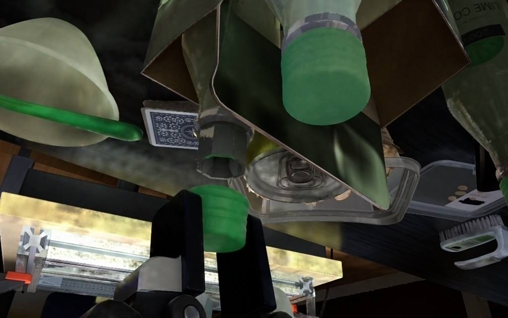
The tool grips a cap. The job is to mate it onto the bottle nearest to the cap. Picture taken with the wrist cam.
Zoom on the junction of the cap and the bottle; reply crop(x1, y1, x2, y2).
crop(150, 150, 290, 290)
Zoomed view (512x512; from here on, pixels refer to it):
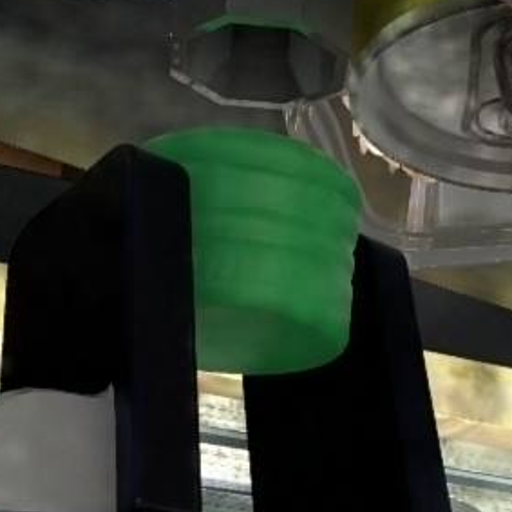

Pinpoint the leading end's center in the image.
[241, 174]

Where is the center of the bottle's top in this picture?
[258, 65]

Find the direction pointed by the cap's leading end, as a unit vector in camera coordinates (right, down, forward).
[0.07, -0.87, 0.50]

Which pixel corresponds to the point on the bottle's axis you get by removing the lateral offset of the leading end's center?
[250, 164]

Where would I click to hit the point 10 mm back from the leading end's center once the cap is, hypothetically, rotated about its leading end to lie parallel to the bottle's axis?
[233, 262]

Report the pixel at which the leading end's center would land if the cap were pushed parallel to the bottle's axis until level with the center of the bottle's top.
[250, 75]

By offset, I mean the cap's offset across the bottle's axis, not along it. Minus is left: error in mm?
-0.8 mm

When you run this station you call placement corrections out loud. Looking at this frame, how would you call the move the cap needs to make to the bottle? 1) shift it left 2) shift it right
2

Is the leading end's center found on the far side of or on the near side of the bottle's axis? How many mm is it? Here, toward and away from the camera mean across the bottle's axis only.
2.3 mm to the far side

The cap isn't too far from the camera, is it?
Yes, it is.

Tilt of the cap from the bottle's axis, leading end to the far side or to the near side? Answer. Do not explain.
near side

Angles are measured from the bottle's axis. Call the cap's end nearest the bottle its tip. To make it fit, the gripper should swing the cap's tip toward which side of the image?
Left

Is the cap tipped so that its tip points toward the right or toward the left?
Its tip points toward the right.
